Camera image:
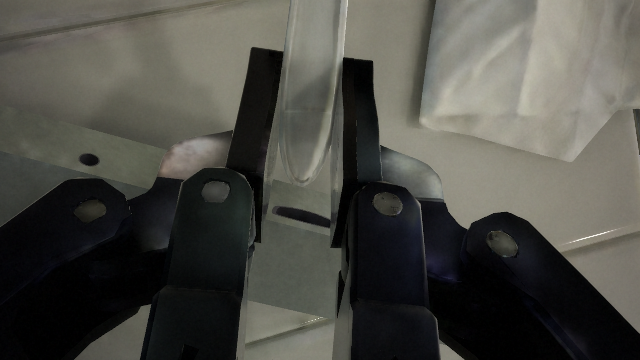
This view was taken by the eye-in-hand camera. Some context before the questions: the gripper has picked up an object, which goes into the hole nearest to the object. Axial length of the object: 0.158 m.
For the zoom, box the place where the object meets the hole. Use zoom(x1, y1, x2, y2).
zoom(180, 0, 490, 310)
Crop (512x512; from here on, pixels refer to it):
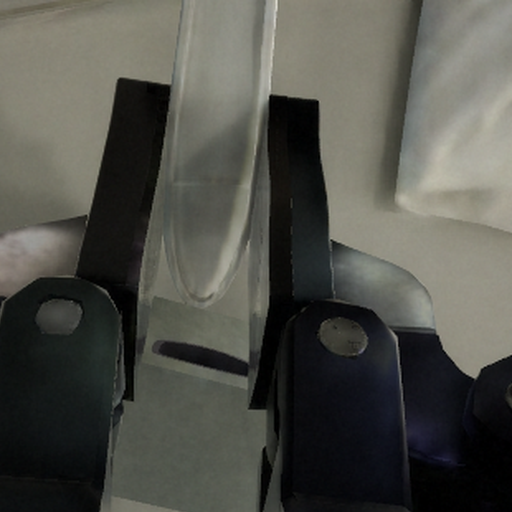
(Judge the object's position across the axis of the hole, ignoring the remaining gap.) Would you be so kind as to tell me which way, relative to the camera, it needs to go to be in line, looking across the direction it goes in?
Toward the camera
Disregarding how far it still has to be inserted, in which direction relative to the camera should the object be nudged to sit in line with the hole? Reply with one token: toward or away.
toward
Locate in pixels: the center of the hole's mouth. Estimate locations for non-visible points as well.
(205, 357)
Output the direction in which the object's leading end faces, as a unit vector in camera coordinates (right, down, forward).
[-0.10, 0.75, 0.65]
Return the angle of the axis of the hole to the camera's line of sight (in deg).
50°
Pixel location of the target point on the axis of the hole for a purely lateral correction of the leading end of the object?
(222, 319)
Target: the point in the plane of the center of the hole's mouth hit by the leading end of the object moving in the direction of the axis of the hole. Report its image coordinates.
(182, 341)
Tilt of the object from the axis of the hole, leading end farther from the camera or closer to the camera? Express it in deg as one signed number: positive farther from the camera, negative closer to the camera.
5
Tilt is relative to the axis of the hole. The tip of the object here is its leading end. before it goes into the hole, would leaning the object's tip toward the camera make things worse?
no
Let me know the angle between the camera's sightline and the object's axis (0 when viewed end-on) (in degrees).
49°
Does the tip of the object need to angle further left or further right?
Further left
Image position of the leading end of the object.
(199, 304)
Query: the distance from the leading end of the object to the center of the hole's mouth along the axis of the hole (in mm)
8.1 mm
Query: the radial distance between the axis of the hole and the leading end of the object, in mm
4.3 mm
